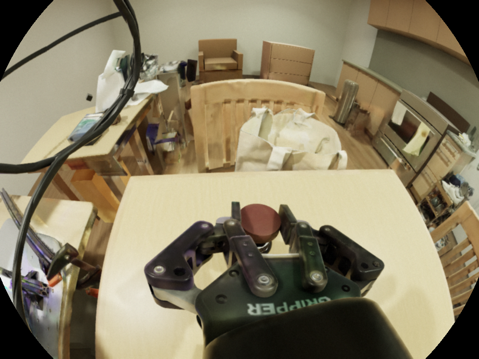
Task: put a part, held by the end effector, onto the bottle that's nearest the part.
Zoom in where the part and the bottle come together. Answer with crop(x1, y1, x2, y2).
crop(190, 190, 290, 290)
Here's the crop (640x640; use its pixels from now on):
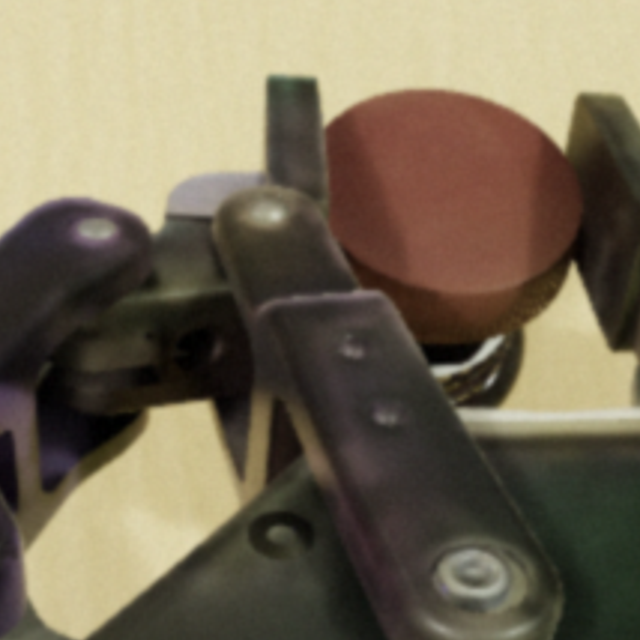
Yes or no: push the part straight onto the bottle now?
No. Swing the part's back end 14 deg nearer to the camera, pivoting on its lower end. Shift the part 7.8 mm further from the camera. Then slide it straight on.
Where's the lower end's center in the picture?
(434, 230)
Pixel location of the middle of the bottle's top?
(421, 286)
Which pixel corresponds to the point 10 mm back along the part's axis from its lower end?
(446, 185)
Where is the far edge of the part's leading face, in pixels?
(459, 138)
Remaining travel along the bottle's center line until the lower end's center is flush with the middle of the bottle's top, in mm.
36.2 mm
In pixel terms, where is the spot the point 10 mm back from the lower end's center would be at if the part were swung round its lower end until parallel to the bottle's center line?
(443, 198)
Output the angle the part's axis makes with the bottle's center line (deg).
14 deg
